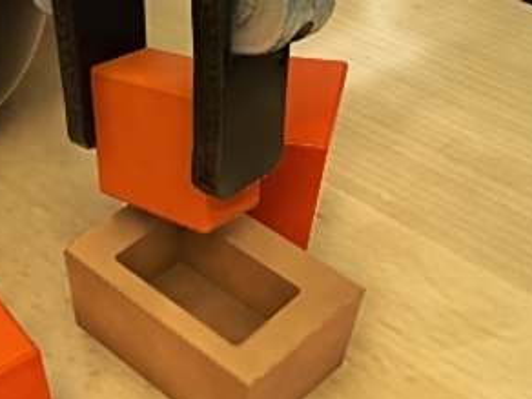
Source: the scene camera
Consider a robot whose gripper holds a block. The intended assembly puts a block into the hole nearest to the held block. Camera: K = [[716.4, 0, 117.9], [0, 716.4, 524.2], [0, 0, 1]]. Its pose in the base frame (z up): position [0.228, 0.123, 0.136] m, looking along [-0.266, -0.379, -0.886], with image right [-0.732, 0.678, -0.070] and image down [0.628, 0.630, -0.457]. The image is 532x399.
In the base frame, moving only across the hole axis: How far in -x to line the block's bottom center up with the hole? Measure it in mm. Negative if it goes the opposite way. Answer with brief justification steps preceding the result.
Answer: Move right ≈ 7.4 mm, along [-0.69, 0.72, 0.00]
Move away from the camera ≈ -17.0 mm, along [-0.72, -0.69, 0.00]
x: 7.4 × -0.69 + -17.0 × -0.72 = 7.1 mm
Final answer: -7.1
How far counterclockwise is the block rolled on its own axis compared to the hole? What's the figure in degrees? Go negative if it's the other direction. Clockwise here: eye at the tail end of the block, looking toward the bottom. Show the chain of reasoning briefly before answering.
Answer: Across its bottom, its midline runs from (147, 214) to (204, 185)
Matched to the hole, that would run from (148, 214) to (204, 185)
So it's rolled about 0°
Final answer: 0
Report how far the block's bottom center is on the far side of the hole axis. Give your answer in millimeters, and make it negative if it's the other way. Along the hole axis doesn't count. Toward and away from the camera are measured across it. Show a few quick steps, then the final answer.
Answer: Bottom at (176, 199), hole at (205, 274)
Gap along the axis ≈ 7.6 mm
Pushed straight in, it lands at (176, 225)
Its miss has a component of 49.1 px away from the camera
Scale that way ≈ 2.89 px/mm
Offset = 49.1 / 2.89 = 17.0 mm
Final answer: 17.0
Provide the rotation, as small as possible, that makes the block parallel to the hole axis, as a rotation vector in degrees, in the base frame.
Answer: [-12, 9, 0]
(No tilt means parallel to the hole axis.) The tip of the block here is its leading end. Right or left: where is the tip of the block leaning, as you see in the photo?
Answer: right
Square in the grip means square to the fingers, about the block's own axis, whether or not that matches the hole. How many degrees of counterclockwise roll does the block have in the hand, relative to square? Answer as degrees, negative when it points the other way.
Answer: -1
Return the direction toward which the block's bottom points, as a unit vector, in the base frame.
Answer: [0.15, 0.21, -0.97]
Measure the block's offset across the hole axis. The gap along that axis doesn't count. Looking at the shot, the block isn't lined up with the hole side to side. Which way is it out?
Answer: Left
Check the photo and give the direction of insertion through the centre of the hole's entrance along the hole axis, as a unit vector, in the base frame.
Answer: [0.00, 0.00, -1.00]
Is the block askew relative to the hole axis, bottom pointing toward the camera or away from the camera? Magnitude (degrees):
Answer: toward, 15°
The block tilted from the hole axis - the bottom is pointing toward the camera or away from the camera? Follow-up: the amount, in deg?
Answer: toward, 15°
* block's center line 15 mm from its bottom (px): (174, 133)
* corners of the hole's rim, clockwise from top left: (112, 258), (179, 209), (304, 291), (235, 347)
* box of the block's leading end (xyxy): [97, 167, 262, 237]
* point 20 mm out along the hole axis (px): (209, 203)
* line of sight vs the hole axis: 46°
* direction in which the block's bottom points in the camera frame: [0.10, 0.67, 0.74]
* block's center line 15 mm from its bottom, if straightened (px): (177, 142)
